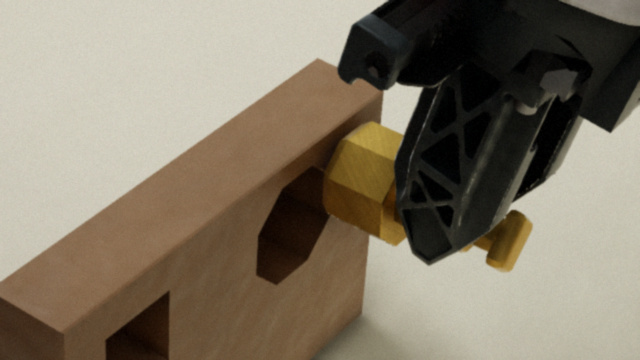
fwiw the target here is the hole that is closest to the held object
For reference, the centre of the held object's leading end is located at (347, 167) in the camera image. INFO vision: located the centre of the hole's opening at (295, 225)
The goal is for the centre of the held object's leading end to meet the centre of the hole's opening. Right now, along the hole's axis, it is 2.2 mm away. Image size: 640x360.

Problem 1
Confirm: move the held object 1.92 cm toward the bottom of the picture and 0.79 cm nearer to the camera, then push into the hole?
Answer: Yes. It's already straight, so go ahead.
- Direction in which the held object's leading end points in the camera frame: [-0.80, -0.38, 0.46]
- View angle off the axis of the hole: 64 deg
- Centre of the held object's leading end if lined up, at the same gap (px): (302, 229)
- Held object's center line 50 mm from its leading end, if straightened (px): (513, 248)
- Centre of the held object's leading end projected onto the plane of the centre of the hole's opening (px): (340, 164)
